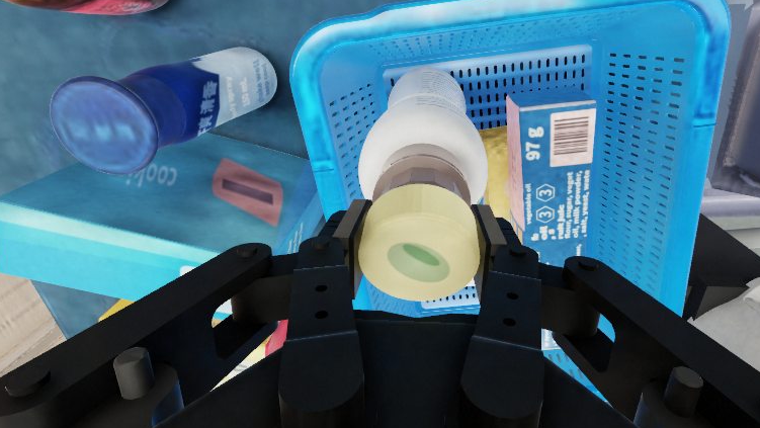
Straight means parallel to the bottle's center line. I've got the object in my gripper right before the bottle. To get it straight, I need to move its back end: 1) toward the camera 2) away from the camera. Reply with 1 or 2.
1

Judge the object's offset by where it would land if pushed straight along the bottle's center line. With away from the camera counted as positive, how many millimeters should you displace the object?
2 mm
